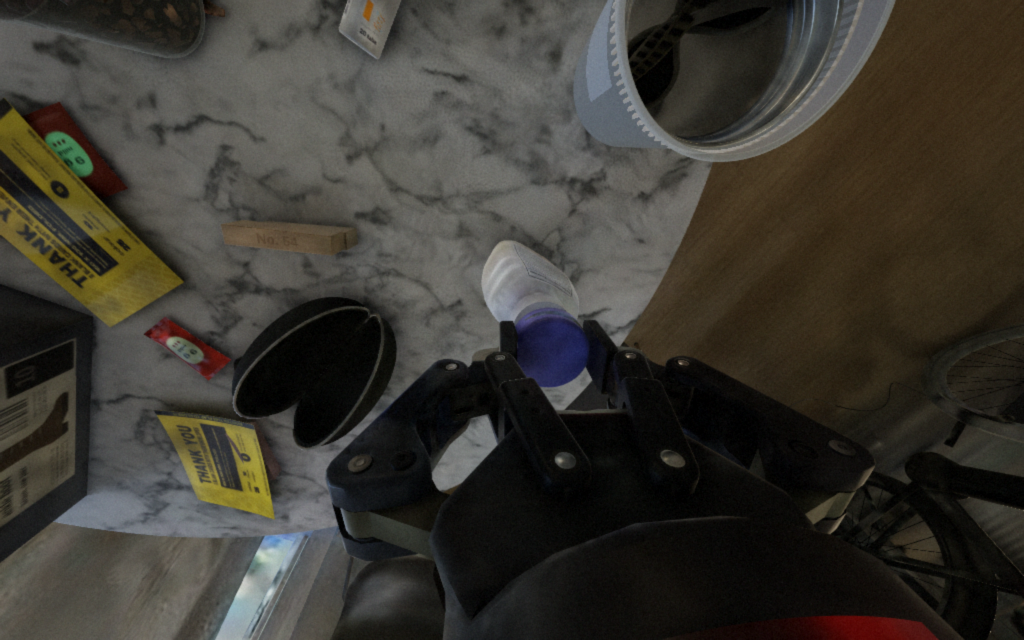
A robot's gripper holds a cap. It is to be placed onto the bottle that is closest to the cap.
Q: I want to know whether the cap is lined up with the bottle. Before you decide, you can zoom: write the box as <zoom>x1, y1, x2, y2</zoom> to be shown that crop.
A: <zoom>490, 280, 630, 420</zoom>
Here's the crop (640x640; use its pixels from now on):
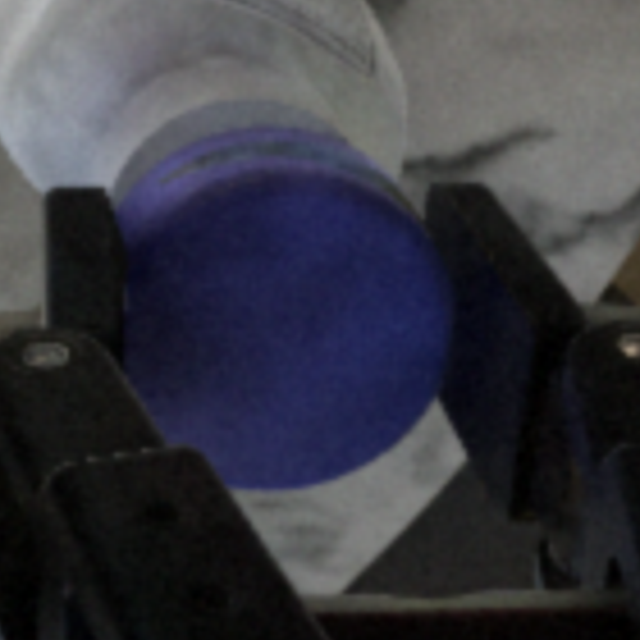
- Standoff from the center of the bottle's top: 18.0 mm
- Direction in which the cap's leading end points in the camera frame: [-0.06, -0.41, 0.91]
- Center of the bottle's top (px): (241, 226)
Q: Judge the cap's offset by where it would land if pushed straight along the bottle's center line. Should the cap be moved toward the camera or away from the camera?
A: away from the camera
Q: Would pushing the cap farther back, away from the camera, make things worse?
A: No
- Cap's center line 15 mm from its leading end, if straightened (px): (283, 348)
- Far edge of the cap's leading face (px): (308, 418)
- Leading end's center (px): (260, 282)
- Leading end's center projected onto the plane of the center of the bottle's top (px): (237, 216)
